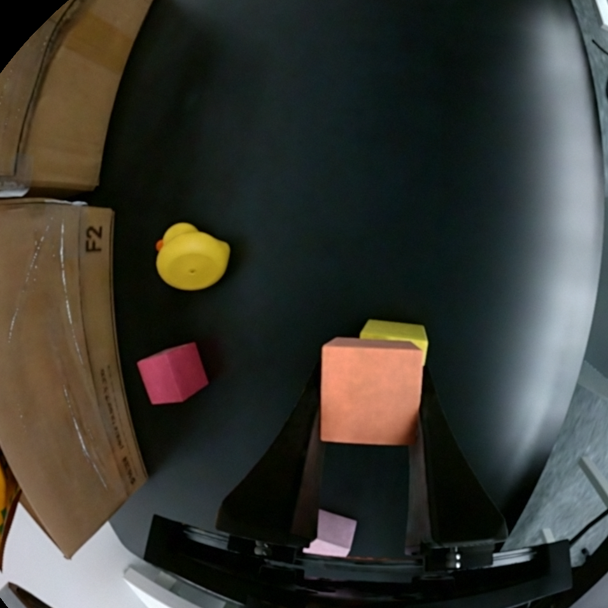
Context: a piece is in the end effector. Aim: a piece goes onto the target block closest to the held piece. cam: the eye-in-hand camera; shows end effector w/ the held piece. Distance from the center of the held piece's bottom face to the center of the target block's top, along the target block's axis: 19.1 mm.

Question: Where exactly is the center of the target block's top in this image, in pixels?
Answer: [389, 368]

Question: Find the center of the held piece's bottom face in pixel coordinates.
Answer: [371, 377]

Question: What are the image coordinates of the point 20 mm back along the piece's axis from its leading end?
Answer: [371, 388]

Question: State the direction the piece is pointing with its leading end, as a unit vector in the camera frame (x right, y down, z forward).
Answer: [0.06, -0.08, 1.00]

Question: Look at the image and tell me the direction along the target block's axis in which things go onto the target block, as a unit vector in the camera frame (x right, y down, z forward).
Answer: [0.16, -0.25, 0.96]

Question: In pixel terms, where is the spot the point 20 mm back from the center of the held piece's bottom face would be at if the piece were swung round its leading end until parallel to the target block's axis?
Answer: [366, 396]

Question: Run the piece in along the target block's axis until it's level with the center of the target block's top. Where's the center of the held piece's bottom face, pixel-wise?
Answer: [375, 363]

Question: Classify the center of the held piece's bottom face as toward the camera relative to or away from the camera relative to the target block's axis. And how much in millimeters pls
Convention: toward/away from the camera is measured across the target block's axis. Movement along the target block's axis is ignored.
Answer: Toward, 1.2 mm

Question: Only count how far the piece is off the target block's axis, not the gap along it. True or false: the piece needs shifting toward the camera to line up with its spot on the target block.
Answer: False

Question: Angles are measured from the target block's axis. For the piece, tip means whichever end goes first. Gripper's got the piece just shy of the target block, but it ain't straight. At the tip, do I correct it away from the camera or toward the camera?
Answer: Toward

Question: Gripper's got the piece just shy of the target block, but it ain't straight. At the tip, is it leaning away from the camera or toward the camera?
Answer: Away

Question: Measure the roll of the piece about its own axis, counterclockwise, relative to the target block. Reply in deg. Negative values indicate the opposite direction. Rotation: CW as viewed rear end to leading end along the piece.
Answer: 4

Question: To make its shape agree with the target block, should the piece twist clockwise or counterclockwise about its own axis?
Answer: Clockwise

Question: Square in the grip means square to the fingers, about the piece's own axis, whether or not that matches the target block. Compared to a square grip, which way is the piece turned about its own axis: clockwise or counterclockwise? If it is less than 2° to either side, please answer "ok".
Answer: ok

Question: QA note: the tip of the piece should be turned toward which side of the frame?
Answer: Right

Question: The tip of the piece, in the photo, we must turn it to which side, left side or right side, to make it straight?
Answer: right

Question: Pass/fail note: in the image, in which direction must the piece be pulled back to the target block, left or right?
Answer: Right

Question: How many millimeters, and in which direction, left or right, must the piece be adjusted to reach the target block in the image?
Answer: 7.5 mm, right
